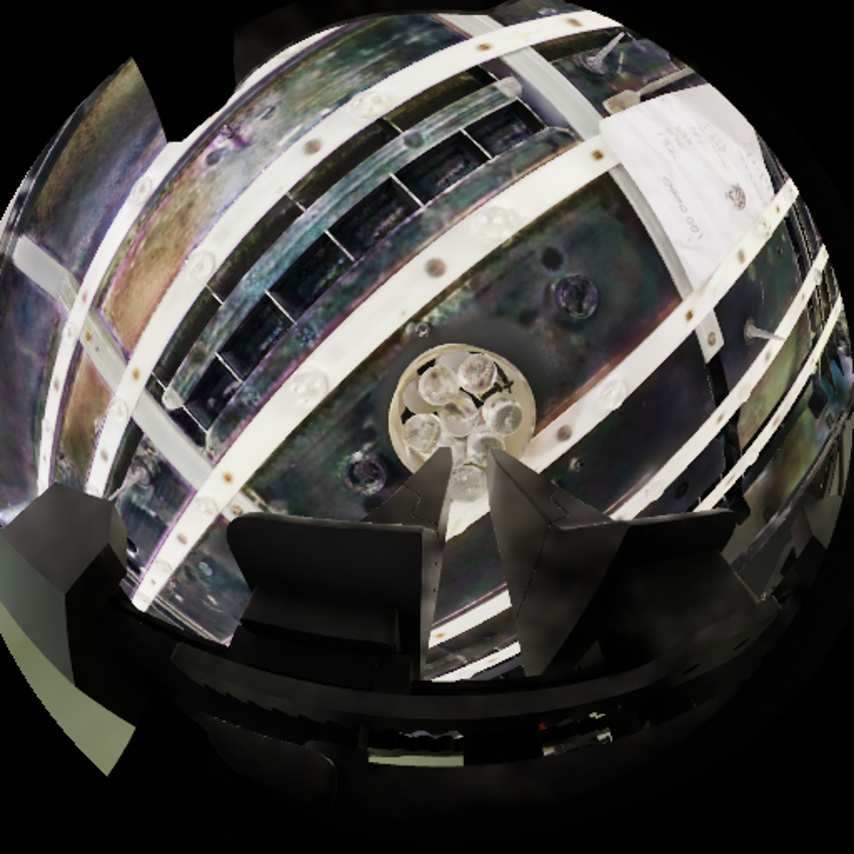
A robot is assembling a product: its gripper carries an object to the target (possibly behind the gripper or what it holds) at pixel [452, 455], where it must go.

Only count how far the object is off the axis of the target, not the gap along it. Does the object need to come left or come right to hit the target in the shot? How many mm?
Left, 2 mm

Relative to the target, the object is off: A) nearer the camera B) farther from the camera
B

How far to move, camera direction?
4 mm toward the camera.
